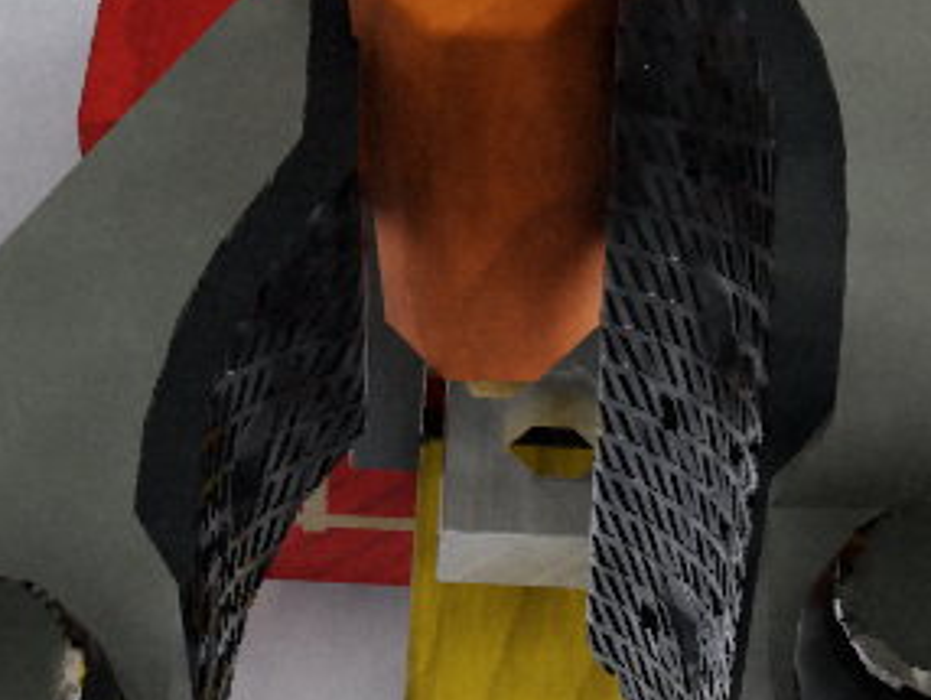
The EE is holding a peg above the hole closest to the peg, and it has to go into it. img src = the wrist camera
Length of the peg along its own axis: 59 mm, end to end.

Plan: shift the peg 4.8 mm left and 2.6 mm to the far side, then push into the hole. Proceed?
Not yet. That move goes the wrong way. Tilt the peg's top 2.3 deg right and 12.7 deg to the far side, pivoting on its bottom. Move the peg 4.8 mm right and 2.6 mm to the far side. Then push it straight in.
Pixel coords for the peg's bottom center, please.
[495, 376]
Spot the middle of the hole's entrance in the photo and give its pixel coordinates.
[559, 424]
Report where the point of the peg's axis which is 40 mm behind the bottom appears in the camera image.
[490, 100]
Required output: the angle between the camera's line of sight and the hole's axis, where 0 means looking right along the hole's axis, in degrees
32.7 deg
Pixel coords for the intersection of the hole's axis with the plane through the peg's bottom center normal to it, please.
[569, 353]
